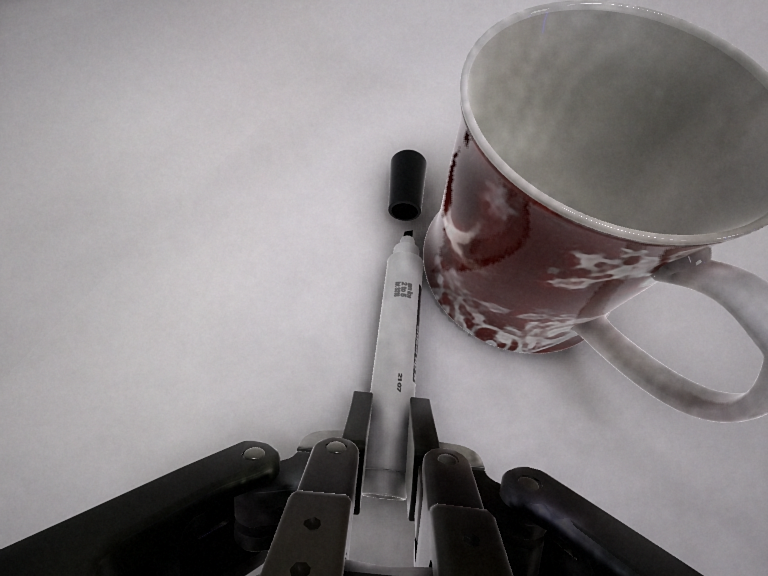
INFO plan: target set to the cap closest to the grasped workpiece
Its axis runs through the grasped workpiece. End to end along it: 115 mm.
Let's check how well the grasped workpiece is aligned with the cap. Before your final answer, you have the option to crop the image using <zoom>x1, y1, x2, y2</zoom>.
<zoom>310, 160, 450, 300</zoom>
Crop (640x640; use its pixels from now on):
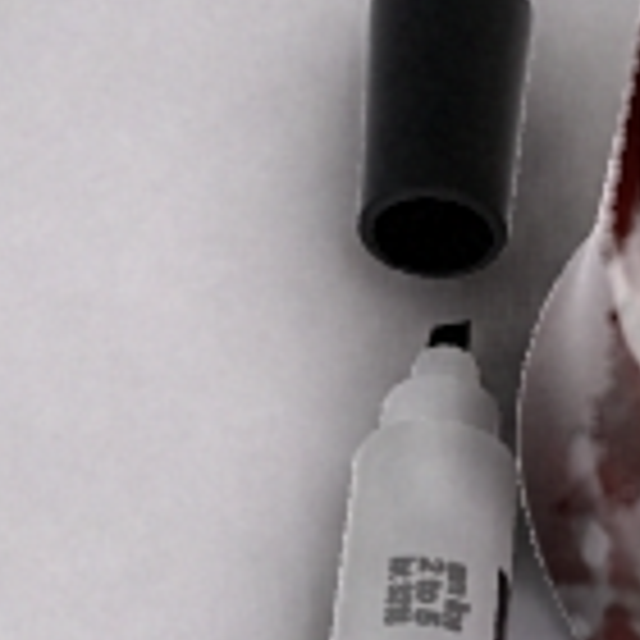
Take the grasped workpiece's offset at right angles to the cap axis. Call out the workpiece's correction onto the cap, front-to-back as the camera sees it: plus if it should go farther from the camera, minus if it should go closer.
-1.7 mm
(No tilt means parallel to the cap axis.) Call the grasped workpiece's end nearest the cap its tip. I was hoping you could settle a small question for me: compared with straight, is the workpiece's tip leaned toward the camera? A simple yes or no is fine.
No
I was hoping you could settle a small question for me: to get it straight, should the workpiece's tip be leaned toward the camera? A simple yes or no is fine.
Yes
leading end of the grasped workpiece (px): (454, 325)
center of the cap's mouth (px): (432, 235)
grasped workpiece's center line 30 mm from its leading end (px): (432, 555)
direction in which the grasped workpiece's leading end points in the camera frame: [0.11, -0.83, 0.54]
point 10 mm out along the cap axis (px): (424, 311)
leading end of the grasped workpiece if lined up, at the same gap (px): (424, 314)
